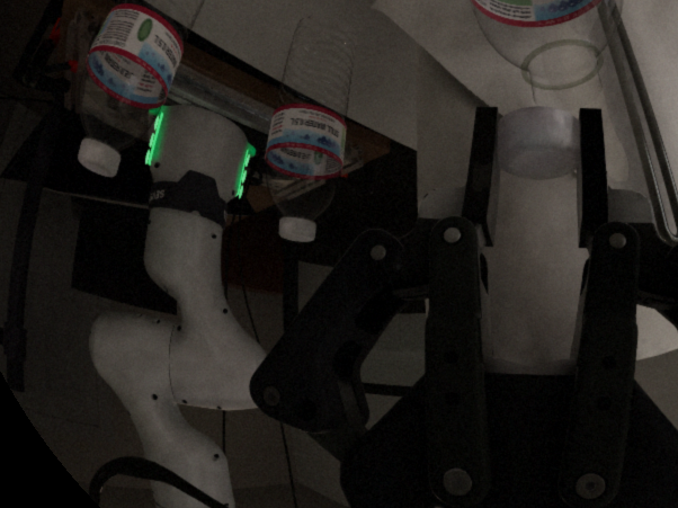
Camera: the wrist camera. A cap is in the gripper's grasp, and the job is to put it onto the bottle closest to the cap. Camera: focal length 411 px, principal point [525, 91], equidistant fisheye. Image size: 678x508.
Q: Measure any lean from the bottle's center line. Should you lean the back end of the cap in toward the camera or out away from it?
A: away
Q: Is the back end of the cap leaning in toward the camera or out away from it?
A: toward
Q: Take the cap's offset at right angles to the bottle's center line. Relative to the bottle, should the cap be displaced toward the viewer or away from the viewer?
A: Toward the viewer
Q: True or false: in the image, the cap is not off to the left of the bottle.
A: False
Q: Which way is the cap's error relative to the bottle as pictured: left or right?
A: Left
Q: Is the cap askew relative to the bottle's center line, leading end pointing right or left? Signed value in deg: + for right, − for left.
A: 8
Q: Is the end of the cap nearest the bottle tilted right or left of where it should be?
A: right
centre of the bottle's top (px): [568, 93]
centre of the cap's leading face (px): [539, 130]
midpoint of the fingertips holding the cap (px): [539, 128]
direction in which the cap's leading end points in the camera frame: [0.03, -0.80, 0.61]
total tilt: 10°
